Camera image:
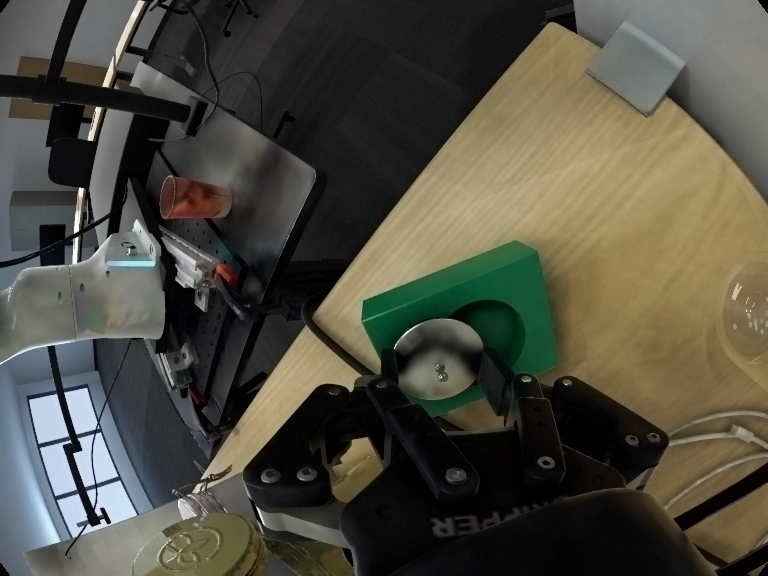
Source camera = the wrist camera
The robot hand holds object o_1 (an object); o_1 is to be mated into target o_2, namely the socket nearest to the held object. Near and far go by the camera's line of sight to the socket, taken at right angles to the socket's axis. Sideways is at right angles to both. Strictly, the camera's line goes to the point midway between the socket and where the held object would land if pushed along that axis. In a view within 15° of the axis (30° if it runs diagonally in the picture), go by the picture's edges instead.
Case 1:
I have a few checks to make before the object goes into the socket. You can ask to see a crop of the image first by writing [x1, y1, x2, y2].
[290, 220, 570, 500]
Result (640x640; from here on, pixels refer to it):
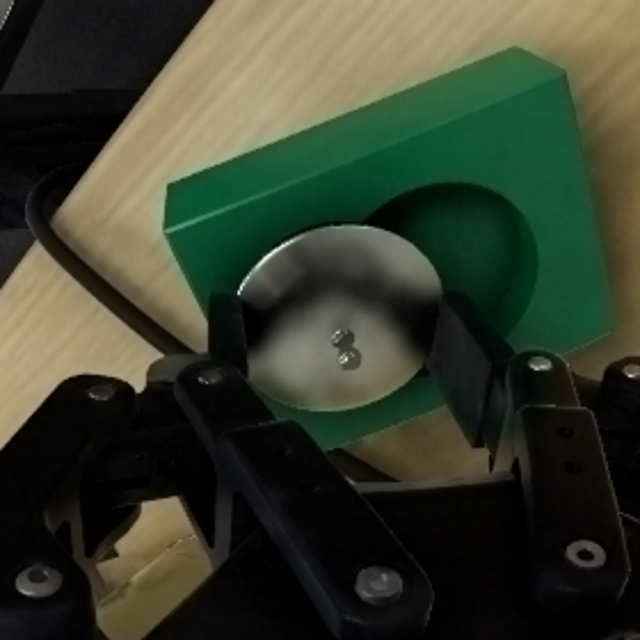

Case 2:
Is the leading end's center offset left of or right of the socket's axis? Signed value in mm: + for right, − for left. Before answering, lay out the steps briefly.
Leading end at (333, 308), socket at (437, 286)
Gap along the axis ≈ 0.7 mm
Pushed straight in, it lands at (333, 306)
Its miss has a component of 103.6 px left
Scale that way ≈ 4.14 px/mm
Offset = 103.6 / 4.14 = 25.0 mm
Answer: -25.0

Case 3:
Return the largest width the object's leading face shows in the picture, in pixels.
191

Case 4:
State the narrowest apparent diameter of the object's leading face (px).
161

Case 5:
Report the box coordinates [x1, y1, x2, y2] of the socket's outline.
[329, 182, 537, 376]

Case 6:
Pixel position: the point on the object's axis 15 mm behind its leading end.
(344, 342)

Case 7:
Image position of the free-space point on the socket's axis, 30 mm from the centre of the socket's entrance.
(478, 353)

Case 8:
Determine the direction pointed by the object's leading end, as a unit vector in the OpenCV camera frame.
[-0.02, -0.32, 0.95]
